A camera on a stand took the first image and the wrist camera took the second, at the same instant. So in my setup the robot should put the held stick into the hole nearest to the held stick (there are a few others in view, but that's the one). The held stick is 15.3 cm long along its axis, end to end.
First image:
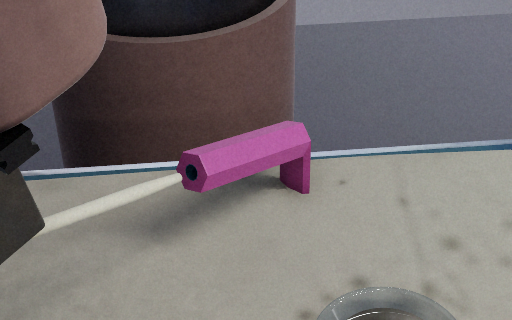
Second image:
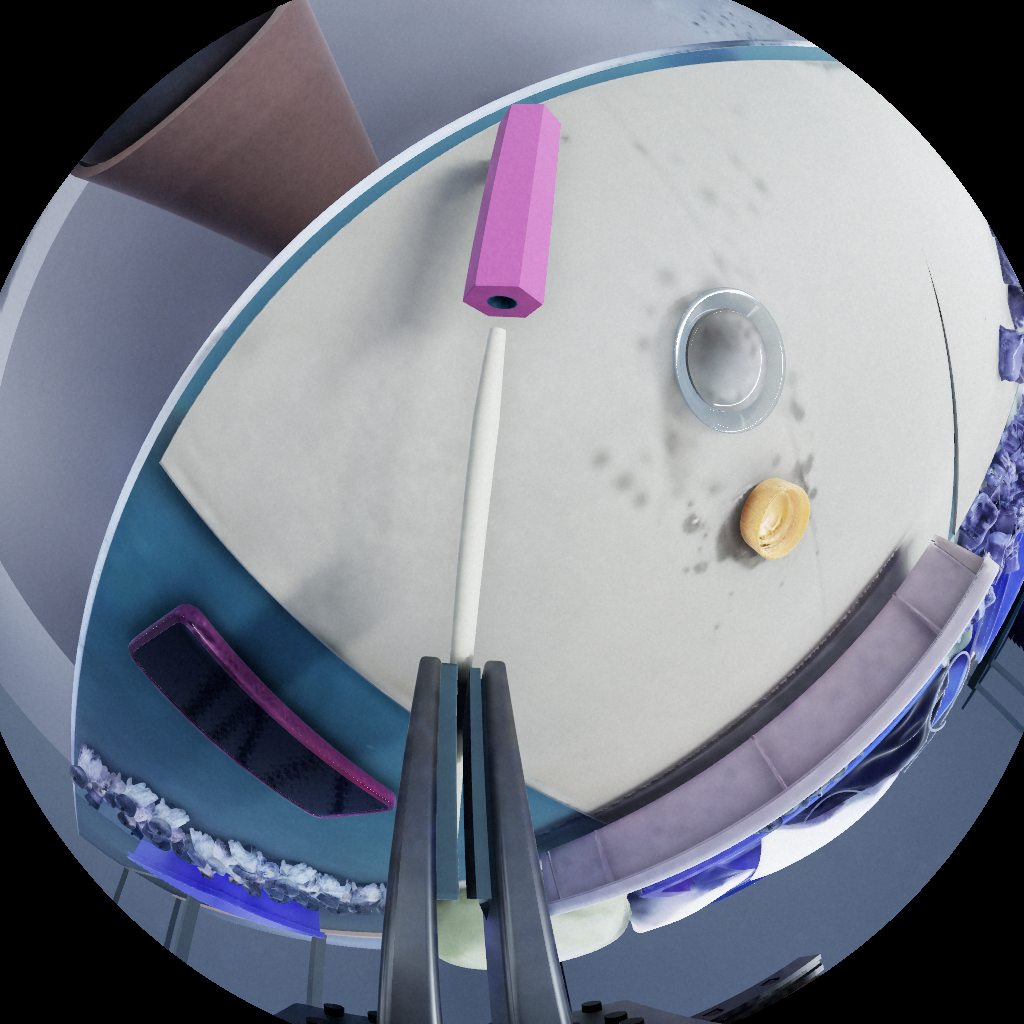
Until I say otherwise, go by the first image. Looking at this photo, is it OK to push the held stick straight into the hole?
Yes. It's lined up and straight, so push it straight in.
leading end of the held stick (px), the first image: (179, 177)
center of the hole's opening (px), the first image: (191, 172)
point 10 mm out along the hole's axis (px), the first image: (171, 179)
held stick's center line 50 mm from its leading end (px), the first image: (63, 219)
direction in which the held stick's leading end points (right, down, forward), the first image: [0.65, -0.24, 0.72]
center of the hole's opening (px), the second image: (502, 302)
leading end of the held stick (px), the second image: (497, 328)
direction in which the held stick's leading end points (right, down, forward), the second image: [0.12, -0.99, -0.10]
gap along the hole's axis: 5.6 mm
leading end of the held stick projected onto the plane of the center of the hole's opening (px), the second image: (501, 303)
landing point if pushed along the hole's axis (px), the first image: (191, 173)
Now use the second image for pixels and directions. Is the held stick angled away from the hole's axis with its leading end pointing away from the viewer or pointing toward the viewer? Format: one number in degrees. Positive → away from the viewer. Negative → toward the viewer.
-2
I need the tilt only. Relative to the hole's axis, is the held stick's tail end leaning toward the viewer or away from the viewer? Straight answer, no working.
away
